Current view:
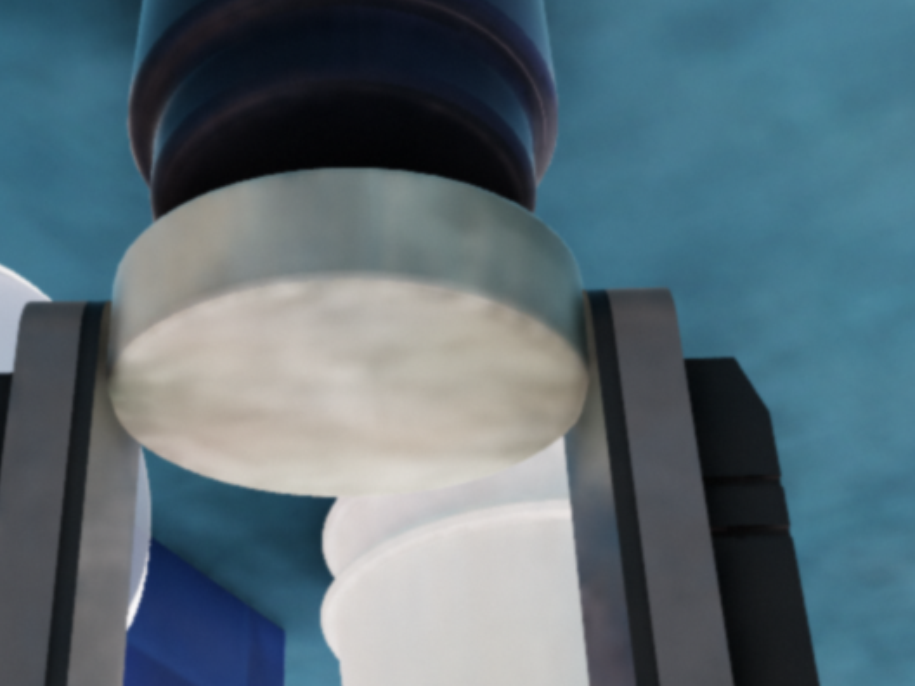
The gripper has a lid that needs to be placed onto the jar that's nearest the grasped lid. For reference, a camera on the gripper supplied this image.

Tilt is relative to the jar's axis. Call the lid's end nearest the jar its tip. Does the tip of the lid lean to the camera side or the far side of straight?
It leans to the camera side, by 8°.
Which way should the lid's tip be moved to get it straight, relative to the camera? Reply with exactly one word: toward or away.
away
